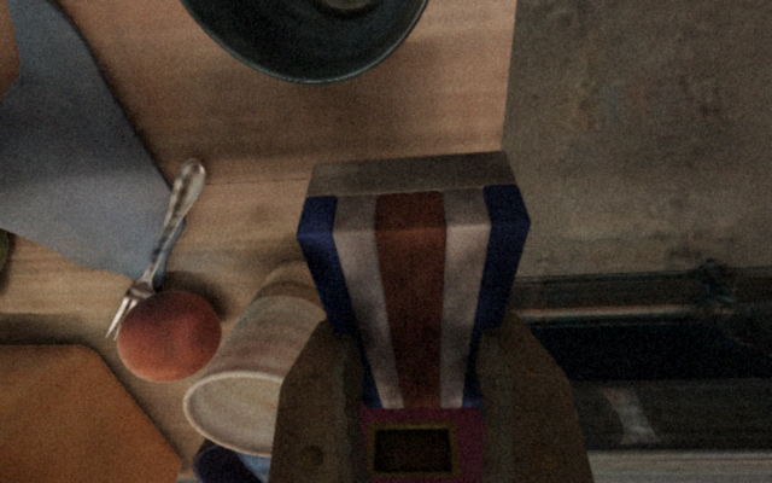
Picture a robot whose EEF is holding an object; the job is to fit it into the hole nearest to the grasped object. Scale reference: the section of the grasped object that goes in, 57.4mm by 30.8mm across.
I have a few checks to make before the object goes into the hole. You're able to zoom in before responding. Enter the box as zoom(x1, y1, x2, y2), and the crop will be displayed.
zoom(210, 50, 630, 470)
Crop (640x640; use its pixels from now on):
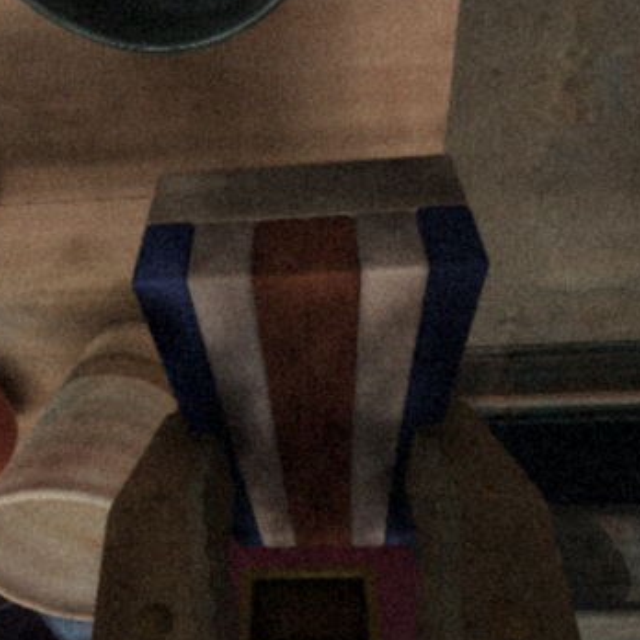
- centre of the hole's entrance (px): (308, 606)
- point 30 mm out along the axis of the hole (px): (305, 589)
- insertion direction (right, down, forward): [0.10, 0.68, 0.73]
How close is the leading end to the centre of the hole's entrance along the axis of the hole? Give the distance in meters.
Unclear when looking along the axis: about 0.100 to 0.134 m. A side view would help.
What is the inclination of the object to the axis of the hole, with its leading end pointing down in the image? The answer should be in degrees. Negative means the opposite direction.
-0.4
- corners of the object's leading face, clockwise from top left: (240, 460), (399, 456), (413, 546), (235, 548)
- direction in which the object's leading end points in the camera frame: [0.09, 0.68, 0.73]
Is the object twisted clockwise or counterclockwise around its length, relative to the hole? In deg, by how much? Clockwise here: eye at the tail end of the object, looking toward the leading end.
clockwise, 0.1°
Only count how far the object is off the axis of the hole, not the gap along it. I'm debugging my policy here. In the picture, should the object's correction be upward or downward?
Downward
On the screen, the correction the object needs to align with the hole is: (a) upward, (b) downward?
(b) downward
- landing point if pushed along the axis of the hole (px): (329, 602)
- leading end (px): (321, 500)
